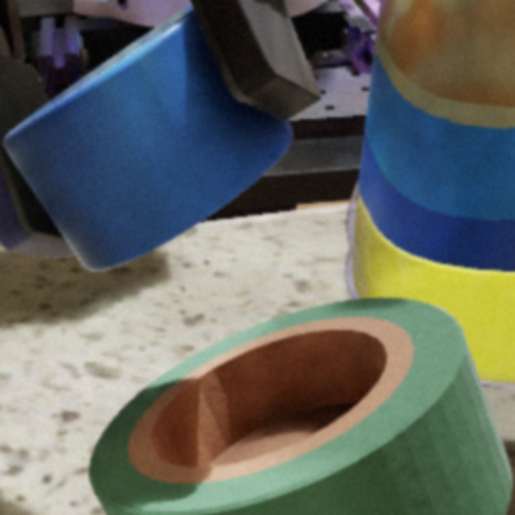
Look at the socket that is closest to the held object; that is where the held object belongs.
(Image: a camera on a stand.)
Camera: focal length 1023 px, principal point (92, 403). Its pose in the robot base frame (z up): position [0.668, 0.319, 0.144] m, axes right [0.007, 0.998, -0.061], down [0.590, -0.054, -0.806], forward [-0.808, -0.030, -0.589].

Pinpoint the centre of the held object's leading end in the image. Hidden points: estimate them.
(188, 204)
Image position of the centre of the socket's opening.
(264, 393)
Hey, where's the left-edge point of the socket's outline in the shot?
(149, 442)
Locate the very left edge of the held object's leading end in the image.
(86, 270)
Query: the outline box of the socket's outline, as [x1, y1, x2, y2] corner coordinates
[150, 329, 387, 466]
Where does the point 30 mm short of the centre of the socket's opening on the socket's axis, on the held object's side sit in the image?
(196, 238)
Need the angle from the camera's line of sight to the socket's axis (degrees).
66
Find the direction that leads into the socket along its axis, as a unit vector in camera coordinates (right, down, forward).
[0.43, 0.83, 0.35]
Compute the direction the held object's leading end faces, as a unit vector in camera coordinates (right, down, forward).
[0.55, 0.78, 0.29]
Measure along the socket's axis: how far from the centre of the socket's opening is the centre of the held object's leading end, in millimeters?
33.2 mm
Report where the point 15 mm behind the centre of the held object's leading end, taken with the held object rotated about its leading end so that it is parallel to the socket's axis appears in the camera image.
(153, 122)
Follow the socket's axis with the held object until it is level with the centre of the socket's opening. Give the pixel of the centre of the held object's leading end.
(260, 368)
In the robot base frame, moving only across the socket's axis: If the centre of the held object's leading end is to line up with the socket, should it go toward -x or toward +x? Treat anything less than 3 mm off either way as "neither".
+x
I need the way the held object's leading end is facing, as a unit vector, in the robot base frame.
[0.23, 0.50, -0.84]
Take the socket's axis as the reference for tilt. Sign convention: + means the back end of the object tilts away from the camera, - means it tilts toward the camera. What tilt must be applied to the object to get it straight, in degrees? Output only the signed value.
-2
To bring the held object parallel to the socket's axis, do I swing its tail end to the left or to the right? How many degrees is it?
8° right
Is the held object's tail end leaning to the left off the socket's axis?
Yes
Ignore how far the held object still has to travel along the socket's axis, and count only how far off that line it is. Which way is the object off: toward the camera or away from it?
Away from the camera, 10.9 mm.
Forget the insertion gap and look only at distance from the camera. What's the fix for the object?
Move it toward the camera.
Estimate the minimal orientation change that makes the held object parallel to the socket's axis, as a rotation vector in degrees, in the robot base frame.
[-8, 2, -1]
